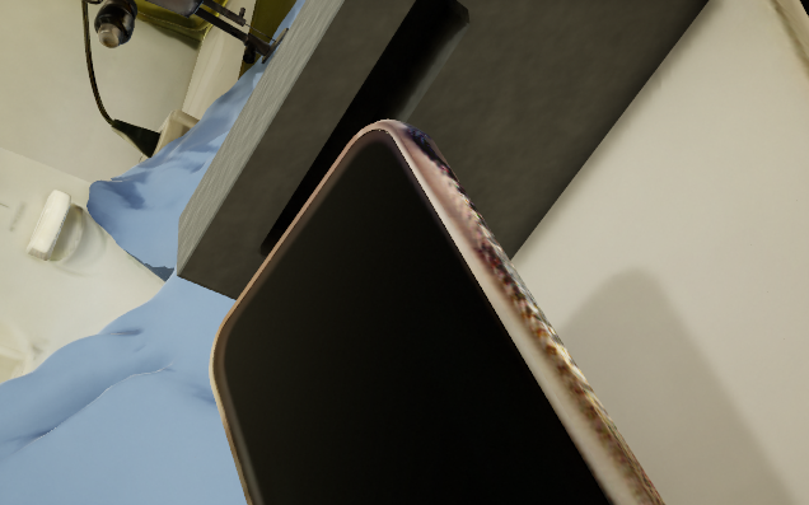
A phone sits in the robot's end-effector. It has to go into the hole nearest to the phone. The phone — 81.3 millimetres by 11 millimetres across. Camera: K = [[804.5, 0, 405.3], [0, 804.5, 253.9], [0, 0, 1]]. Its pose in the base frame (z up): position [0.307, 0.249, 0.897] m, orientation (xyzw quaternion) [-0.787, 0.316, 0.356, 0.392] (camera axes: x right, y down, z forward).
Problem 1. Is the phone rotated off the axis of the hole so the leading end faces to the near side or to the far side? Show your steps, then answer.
If it were straight, the phone would be seen about 29° from end-on
It's seen about 45° from end-on
Its rear end leans 45 - 29 = 16° to the far side, so its leading end points to the near side
=> Near side
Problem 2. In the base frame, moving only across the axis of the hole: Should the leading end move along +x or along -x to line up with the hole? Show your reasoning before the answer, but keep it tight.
Move right ≈ 22.2 mm, along [0.74, 0.00, -0.67]
Move to the far side ≈ -5.2 mm, along [-0.67, 0.00, -0.74]
x: 22.2 × 0.74 + -5.2 × -0.67 = 19.9 mm
=> +x
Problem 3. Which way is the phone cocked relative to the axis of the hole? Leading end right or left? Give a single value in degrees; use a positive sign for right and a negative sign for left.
-6
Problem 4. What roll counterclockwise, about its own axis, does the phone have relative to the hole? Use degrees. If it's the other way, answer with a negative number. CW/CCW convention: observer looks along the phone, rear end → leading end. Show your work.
Across its leading end, its midline runs from (231, 330) to (375, 129)
Matched to the hole, that would run from (229, 329) to (376, 130)
So it's rolled about 1° counterclockwise
=> 1
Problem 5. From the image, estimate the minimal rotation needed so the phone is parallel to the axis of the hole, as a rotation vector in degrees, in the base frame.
[-16, 0, 6]
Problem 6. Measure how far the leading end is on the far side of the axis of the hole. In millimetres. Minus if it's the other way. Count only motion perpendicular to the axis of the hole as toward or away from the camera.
5.2
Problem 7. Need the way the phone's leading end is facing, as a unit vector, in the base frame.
[0.11, 0.96, 0.27]
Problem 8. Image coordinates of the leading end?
(298, 236)
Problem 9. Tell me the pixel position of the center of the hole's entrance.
(360, 140)
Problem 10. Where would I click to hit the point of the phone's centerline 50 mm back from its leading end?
(371, 404)
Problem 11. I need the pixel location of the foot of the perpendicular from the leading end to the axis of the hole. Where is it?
(382, 188)
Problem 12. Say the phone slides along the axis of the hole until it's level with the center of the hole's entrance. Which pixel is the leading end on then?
(286, 183)
